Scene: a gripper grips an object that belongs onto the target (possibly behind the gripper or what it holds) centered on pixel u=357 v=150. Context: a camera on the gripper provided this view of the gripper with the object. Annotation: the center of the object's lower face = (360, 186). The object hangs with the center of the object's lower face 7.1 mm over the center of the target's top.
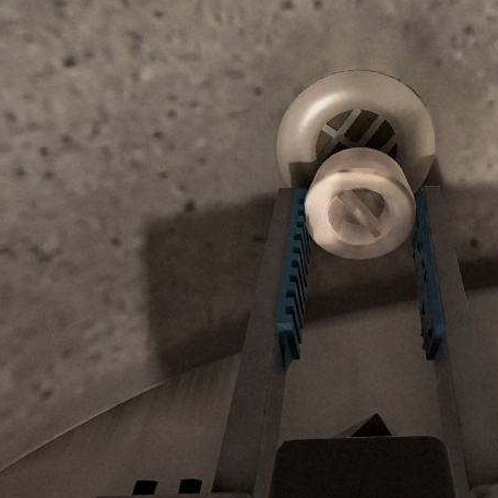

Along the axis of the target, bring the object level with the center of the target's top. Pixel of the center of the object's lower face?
(358, 177)
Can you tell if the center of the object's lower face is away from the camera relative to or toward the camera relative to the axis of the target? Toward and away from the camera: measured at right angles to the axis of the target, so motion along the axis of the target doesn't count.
Away
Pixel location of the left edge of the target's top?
(282, 163)
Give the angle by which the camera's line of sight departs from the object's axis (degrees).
35°
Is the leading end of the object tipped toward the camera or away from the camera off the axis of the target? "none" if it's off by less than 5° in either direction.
Toward
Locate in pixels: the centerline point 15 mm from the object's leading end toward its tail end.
(359, 214)
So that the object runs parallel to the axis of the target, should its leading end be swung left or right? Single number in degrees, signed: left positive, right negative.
+6
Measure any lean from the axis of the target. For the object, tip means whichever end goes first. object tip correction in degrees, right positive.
-6
